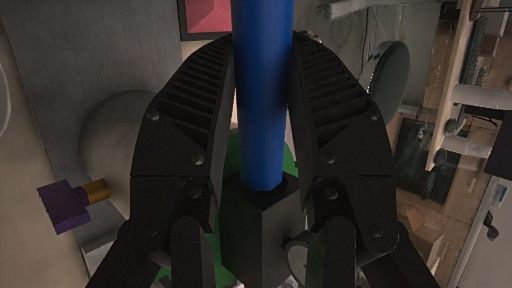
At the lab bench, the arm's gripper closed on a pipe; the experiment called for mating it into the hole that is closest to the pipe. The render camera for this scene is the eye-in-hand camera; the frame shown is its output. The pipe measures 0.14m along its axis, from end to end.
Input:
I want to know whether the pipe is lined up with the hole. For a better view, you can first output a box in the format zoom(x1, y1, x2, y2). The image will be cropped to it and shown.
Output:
zoom(170, 0, 420, 250)
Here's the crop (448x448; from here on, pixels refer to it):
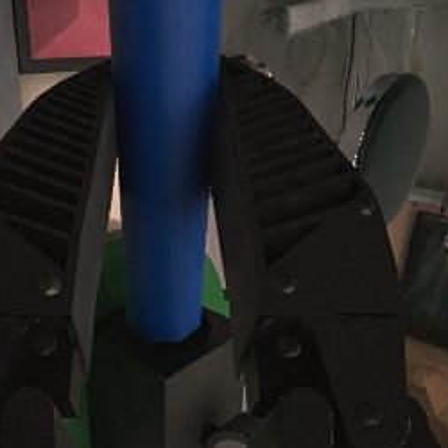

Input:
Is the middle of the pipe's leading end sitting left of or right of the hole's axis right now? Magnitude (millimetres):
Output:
0 mm

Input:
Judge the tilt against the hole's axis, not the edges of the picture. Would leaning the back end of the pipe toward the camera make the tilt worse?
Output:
Yes

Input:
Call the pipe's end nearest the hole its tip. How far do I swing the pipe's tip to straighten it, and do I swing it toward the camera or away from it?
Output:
15°, toward the camera
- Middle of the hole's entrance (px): (165, 326)
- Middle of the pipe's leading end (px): (163, 317)
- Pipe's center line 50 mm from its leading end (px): (164, 176)
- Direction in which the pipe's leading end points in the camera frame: [0.01, 0.77, 0.63]
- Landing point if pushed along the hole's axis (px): (163, 331)
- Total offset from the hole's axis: 3 mm
